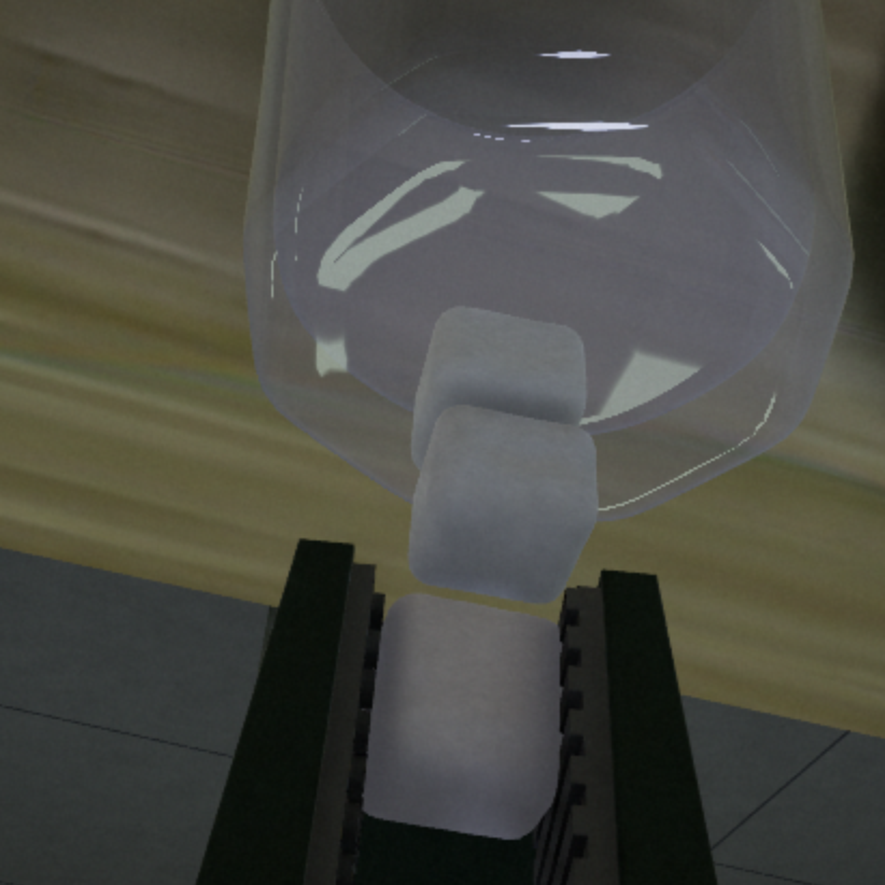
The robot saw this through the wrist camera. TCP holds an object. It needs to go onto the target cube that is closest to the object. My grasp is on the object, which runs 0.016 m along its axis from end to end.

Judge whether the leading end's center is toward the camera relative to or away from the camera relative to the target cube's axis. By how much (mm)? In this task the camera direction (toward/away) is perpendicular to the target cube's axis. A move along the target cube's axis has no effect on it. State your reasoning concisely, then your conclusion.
Leading end at [468, 633], target cube at [499, 558]
Gap along the axis ≈ 10.1 mm
Pushed straight on, it lands at [472, 542]
Its miss has a component of 14.7 px toward the camera
Scale that way ≈ 6.43 px/mm
Offset = 14.7 / 6.43 = 2.3 mm
So: Toward, 2.3 mm

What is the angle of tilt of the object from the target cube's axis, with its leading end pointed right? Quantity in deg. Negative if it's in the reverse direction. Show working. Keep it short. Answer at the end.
Leading end at [468, 633]
10 mm back along its center line: [462, 734]
If it were straight, that would be at [463, 735]
The difference has a component of 1.1 px left
At about 12.0 px/mm, that's 1.1 / 12.0 = 0.1 mm
Its back end leans asin(0.1 / 10) = 1° that way, so its leading end points right
So: 1

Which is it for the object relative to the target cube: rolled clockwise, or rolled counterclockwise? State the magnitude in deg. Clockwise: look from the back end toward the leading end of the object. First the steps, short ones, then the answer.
Across its leading end, its midline runs from [382, 616] to [552, 649]
Matched to the target cube, that would run from [382, 617] to [553, 648]
So it's rolled about 1° clockwise
So: Clockwise, 1°

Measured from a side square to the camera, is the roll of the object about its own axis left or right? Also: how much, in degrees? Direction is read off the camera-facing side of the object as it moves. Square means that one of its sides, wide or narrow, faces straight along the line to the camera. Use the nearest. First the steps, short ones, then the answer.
Across its leading end, its midline runs from [382, 616] to [552, 649]
Square to the camera, that would run from [380, 627] to [556, 638]
So it's rolled about 12° right
So: Right, 12°
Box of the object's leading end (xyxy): [369, 577, 573, 684]
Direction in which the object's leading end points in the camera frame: [0.06, -0.69, 0.72]
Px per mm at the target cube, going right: 10.5
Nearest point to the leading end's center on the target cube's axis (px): [497, 648]
